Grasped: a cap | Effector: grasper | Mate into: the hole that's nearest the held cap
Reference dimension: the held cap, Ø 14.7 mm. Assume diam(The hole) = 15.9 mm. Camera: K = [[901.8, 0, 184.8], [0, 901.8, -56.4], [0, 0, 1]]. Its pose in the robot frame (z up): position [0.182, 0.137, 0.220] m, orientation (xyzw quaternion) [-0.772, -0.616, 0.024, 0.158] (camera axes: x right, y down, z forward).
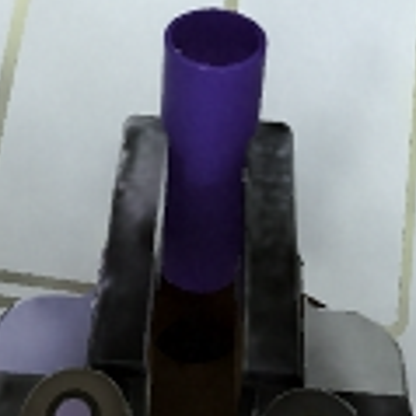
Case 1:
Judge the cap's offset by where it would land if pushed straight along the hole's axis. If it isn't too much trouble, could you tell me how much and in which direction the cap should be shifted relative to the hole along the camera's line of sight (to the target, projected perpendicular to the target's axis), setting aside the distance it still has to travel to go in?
8.1 mm toward the camera
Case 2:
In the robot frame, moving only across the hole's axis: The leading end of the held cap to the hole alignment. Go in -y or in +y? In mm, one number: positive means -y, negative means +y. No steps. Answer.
3.1
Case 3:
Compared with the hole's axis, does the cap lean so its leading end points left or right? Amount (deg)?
4° left
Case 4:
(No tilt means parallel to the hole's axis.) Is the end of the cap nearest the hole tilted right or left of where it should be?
left
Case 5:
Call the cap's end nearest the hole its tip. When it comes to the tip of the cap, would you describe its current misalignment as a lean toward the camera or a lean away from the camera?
Toward
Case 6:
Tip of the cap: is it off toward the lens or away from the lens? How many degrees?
Toward the lens, 6°
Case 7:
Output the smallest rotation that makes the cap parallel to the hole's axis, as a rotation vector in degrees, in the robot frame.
[4, 4, 4]
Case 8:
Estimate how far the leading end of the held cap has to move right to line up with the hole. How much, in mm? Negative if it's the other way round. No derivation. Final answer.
-0.9
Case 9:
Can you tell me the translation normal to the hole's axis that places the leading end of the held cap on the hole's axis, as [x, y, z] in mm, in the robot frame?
[5.9, -3.1, 4.8]
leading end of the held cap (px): [199, 255]
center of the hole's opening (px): [195, 314]
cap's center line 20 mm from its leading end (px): [206, 164]
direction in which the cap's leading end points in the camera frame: [-0.04, 0.86, 0.51]
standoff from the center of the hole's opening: 3.8 mm
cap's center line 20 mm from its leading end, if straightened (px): [196, 174]
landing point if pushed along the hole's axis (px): [199, 269]
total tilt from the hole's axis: 7°
